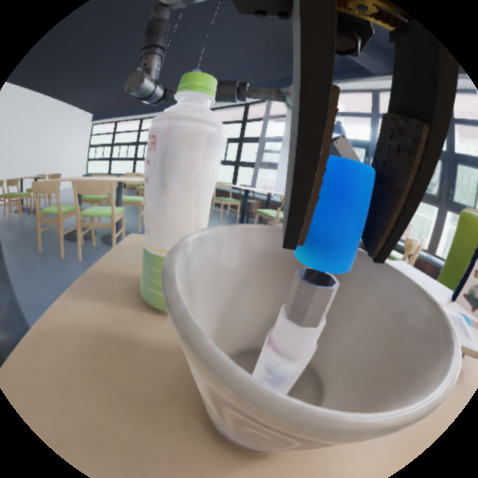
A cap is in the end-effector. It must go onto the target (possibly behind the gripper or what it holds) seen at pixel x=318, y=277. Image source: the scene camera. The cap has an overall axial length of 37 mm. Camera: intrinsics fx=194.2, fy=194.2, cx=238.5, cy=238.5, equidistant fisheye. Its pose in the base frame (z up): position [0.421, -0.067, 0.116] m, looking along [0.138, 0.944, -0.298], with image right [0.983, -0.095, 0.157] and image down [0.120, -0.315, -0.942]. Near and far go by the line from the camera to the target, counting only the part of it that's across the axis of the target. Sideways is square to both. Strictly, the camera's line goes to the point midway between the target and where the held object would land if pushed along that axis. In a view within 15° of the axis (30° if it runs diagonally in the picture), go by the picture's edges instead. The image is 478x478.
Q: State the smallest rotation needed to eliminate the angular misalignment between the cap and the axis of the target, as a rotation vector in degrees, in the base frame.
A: [-3, 3, 0]

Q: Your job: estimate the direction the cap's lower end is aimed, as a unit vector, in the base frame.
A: [0.06, 0.05, -1.00]

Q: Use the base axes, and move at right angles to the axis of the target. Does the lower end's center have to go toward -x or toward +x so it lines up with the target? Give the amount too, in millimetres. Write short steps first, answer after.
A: Move to the right ≈ 0.5 mm, along [0.82, -0.58, 0.00]
Move further from the camera ≈ 0.1 mm, along [0.58, 0.82, 0.00]
x: 0.5 × 0.82 + 0.1 × 0.58 = 0.5 mm
So: 0.5 mm +x

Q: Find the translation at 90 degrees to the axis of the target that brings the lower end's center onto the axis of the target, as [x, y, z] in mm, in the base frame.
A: [0.5, -0.2, 0.0]

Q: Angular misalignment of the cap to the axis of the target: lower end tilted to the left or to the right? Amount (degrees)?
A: 1° right

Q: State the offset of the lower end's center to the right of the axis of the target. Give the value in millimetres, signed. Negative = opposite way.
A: -0.5

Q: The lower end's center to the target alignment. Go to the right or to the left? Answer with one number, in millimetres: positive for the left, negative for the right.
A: -0.5

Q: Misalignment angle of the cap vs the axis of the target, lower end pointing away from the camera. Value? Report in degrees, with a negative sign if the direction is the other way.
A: 4

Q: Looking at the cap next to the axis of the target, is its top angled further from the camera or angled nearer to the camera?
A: nearer

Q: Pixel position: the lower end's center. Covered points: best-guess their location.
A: (322, 258)

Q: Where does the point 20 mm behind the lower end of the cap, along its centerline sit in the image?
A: (335, 208)

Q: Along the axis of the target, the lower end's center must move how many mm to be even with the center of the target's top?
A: 7.9 mm

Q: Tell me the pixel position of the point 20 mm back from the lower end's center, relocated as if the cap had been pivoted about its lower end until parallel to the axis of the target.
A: (336, 208)

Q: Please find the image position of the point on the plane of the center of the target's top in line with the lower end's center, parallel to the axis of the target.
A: (316, 276)
